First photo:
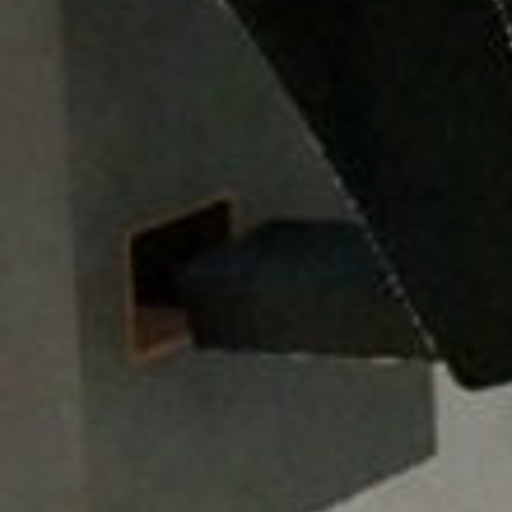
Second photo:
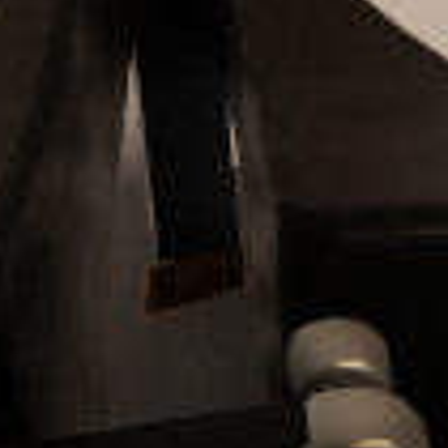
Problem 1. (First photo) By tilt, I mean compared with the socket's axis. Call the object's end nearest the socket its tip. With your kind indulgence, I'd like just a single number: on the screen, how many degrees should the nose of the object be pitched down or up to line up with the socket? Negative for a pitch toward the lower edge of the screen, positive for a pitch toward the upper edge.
+2.1°

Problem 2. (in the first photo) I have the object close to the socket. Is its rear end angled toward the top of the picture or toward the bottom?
Top

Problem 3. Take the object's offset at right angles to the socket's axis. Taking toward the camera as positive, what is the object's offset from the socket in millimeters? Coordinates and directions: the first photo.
2.2 mm

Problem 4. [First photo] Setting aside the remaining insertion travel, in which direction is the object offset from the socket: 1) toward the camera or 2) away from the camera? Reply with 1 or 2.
1

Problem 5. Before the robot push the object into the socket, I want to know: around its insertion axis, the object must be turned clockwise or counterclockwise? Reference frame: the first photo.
Clockwise

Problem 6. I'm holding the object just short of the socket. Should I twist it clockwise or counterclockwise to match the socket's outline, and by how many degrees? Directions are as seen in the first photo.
Clockwise, 11.2 degrees.

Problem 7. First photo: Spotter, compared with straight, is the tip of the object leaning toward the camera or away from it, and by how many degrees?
Away from the camera, 16.2°

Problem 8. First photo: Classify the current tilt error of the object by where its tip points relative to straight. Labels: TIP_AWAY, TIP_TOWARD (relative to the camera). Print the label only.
TIP_AWAY
